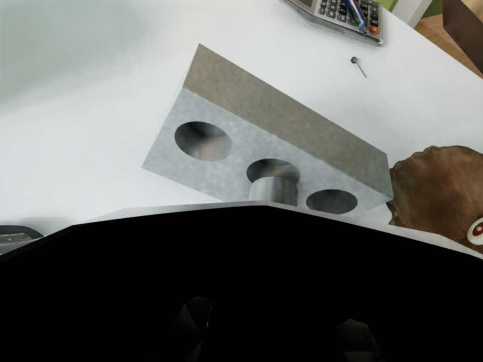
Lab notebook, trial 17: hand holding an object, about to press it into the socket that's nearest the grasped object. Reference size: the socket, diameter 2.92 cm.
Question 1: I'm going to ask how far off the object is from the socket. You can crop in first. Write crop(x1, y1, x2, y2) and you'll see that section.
crop(210, 140, 320, 250)
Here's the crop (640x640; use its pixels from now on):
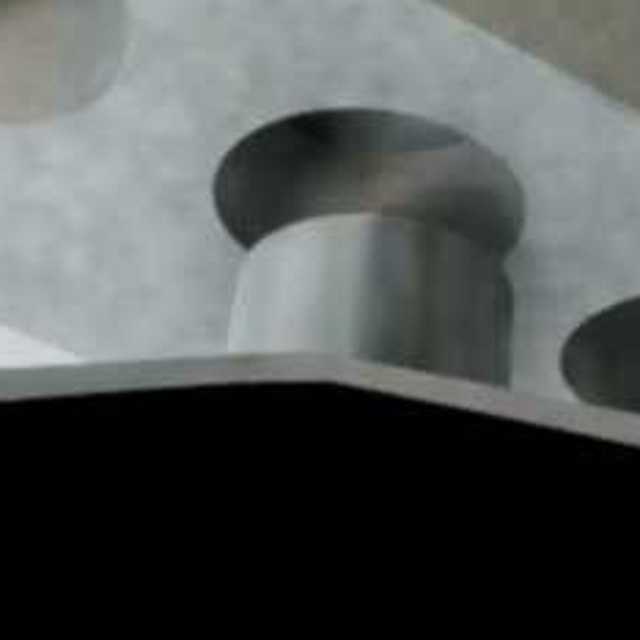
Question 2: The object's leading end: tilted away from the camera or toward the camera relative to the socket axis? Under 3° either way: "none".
none
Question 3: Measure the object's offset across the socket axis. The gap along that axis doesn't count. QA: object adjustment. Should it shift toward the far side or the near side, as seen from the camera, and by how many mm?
Near side, 10.6 mm
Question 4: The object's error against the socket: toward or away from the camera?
Away
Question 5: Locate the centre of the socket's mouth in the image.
(367, 207)
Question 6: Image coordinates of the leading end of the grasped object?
(376, 286)
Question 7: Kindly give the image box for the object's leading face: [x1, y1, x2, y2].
[241, 210, 515, 354]
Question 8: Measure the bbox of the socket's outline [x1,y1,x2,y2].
[212, 108, 525, 293]
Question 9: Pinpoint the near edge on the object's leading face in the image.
(384, 211)
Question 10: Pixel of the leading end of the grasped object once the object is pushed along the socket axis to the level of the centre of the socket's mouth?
(377, 271)
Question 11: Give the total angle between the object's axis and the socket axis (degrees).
1.9°
